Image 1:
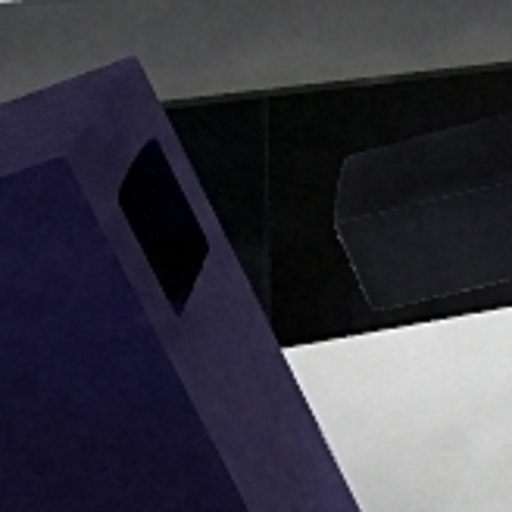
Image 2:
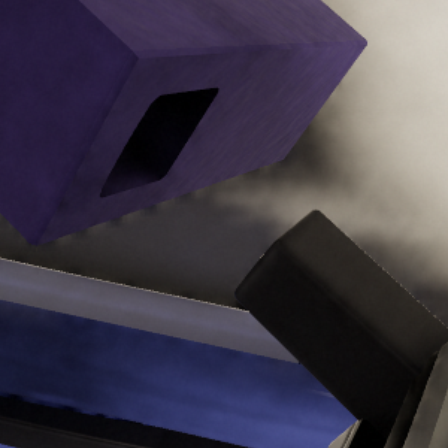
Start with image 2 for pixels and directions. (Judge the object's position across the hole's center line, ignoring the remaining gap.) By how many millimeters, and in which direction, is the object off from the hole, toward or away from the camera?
5.4 mm away from the camera
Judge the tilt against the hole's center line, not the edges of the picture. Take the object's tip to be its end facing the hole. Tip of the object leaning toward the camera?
Yes
